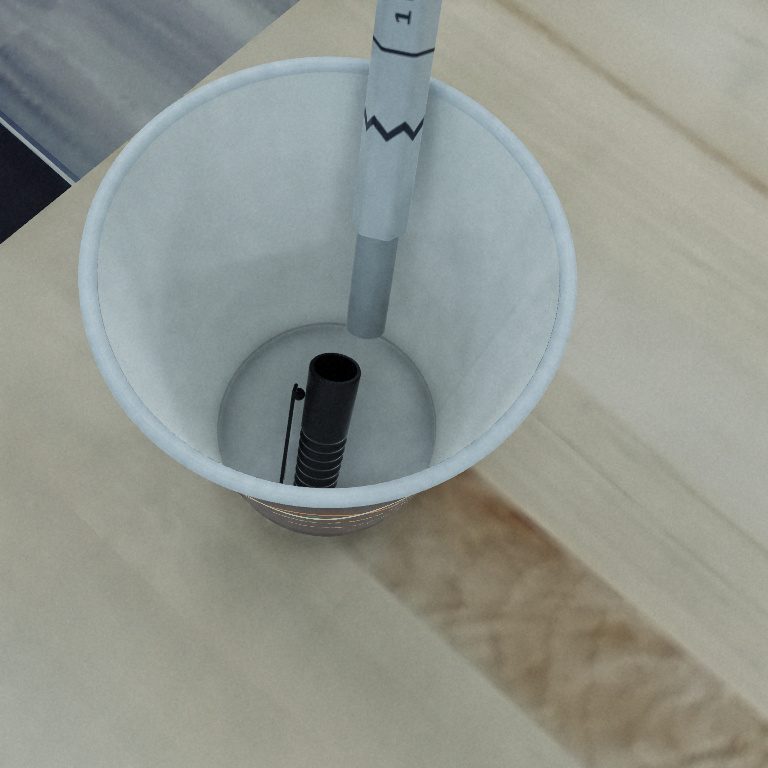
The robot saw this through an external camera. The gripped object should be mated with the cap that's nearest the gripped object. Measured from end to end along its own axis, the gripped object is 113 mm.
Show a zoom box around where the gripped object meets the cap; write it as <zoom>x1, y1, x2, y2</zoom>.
<zoom>210, 170, 470, 430</zoom>
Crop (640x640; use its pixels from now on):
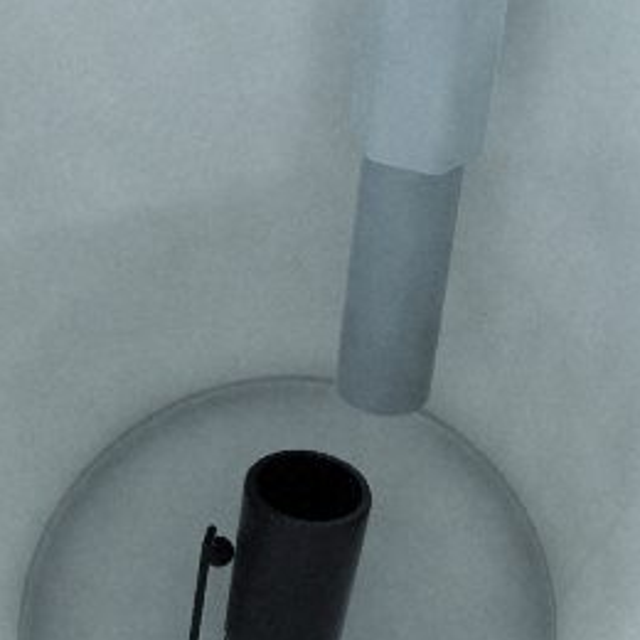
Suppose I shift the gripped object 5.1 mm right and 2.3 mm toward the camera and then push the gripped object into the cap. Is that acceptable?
Not yet. That move goes the wrong way. Swing the gripped object's rear end 3° right and 4° away from the camera, pivoting on its leading end. Move the gripped object 5.1 mm left and 2.3 mm toward the camera. Then guide it straight in.
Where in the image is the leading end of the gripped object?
(383, 385)
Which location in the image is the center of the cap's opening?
(309, 487)
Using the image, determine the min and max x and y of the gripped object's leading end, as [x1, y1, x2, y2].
[335, 356, 430, 416]
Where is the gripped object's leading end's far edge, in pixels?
(387, 356)
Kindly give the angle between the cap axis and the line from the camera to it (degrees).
53
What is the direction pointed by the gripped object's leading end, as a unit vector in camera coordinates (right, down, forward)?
[-0.12, 0.74, 0.66]
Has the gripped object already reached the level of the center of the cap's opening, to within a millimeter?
No
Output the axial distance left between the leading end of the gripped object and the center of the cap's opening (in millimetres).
11.4
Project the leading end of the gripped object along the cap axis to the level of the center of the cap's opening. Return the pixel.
(364, 483)
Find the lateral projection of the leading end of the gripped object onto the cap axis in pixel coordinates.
(326, 389)
